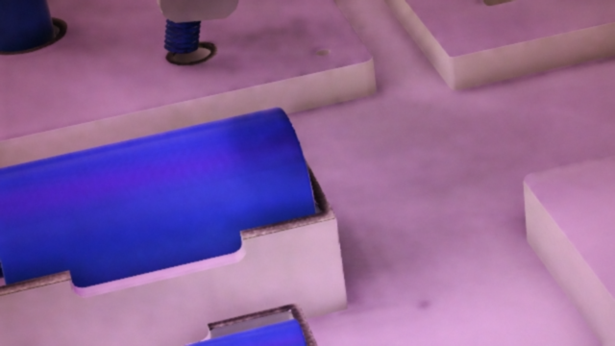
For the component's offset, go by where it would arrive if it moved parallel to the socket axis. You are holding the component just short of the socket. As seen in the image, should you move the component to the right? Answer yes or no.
Yes
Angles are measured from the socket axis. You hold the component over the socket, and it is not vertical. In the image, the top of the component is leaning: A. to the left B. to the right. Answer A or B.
B
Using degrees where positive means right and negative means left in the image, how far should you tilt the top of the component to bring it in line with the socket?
-14°
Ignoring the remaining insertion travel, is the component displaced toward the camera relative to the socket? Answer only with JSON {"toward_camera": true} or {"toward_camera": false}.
{"toward_camera": true}
